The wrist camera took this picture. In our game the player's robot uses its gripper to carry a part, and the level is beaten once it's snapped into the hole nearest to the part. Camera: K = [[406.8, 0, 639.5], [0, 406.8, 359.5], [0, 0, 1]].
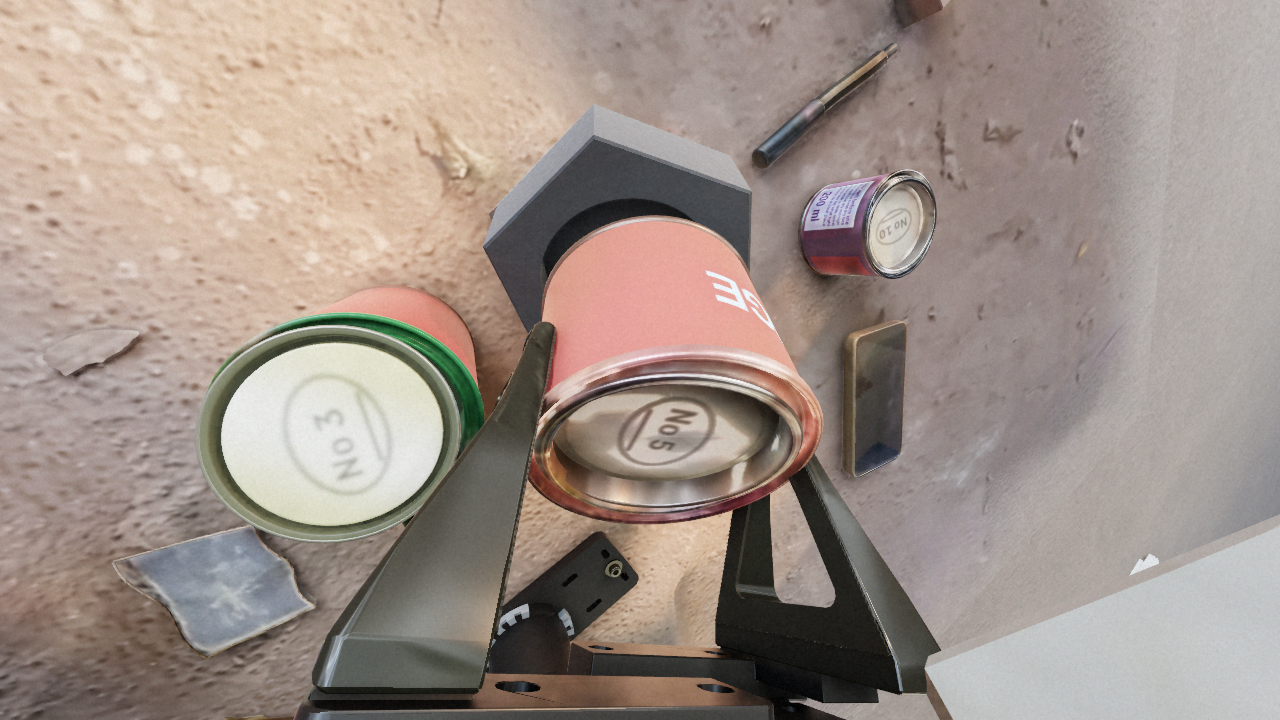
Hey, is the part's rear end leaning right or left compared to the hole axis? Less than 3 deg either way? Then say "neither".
neither

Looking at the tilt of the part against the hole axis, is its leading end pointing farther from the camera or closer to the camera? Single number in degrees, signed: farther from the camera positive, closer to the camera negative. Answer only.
2.5

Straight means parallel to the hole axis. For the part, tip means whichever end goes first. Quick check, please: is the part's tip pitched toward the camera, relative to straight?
No

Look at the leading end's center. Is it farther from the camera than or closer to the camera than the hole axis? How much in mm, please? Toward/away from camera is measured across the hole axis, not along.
closer, 16.4 mm
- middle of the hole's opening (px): [629, 284]
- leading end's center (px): [648, 316]
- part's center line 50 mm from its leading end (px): [661, 420]
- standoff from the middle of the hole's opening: 44.4 mm
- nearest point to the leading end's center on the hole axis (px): [635, 348]
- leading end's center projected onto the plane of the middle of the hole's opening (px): [639, 253]
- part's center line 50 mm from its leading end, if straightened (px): [663, 424]
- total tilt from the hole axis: 2.6 deg
